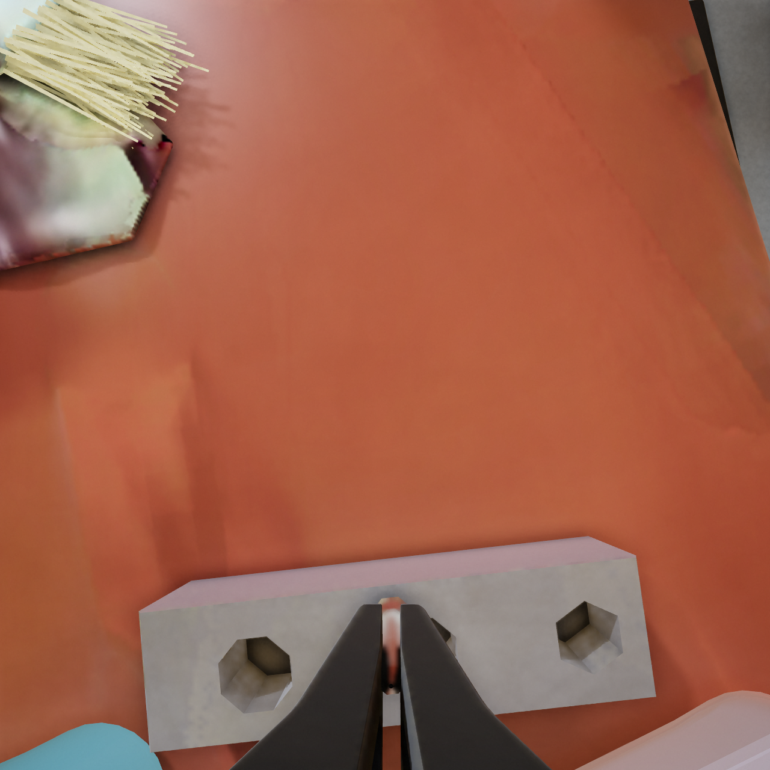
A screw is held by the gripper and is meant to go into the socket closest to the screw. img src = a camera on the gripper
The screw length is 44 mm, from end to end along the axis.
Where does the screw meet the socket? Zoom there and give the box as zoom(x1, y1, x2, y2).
zoom(270, 450, 540, 720)
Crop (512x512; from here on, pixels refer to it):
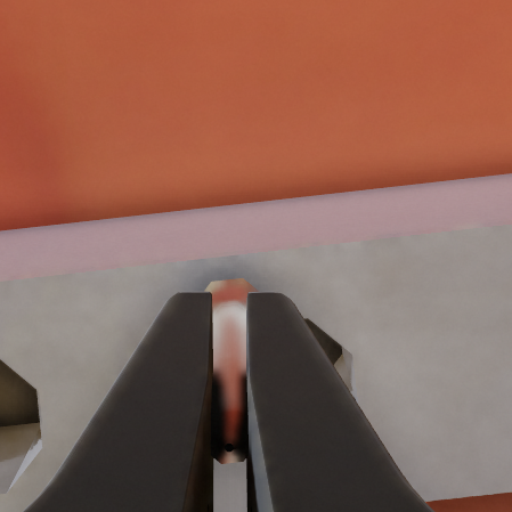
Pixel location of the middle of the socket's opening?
[287, 391]
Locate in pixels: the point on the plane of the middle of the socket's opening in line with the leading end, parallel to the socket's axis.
[231, 313]
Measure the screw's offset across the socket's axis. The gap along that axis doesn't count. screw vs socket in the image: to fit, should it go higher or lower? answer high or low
low
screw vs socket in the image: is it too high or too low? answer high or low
high
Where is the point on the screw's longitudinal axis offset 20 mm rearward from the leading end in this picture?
[230, 364]
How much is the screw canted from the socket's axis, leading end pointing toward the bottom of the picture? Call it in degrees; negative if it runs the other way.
0
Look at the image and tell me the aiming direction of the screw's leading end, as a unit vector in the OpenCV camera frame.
[0.01, 0.10, 0.99]
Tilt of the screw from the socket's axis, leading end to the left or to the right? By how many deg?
0 degrees
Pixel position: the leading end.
[231, 317]
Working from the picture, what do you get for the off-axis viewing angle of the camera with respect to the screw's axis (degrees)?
11
